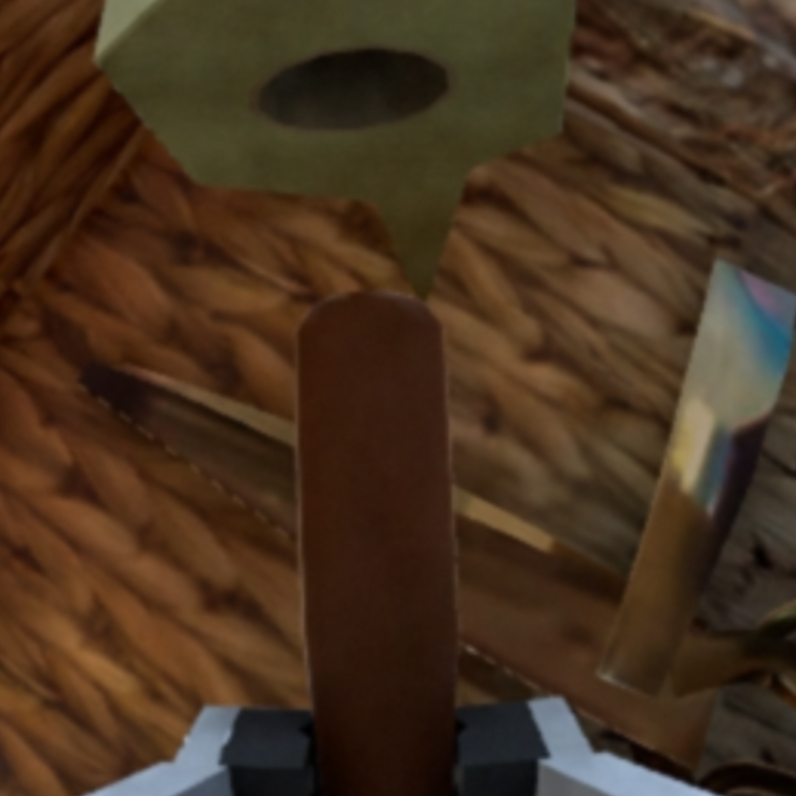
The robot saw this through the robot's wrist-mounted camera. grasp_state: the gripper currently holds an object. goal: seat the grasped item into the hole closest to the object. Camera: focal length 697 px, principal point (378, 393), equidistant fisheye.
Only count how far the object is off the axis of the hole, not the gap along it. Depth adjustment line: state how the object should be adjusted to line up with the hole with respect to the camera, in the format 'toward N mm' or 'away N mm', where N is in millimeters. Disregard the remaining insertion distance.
toward 4.3 mm

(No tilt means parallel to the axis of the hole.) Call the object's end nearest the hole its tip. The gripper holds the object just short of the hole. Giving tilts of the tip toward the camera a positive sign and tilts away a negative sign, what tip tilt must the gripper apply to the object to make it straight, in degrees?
-15°

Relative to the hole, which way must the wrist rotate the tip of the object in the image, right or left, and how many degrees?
Left, 2 degrees

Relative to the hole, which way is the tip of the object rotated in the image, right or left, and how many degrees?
Right, 2 degrees

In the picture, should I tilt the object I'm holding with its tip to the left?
Yes
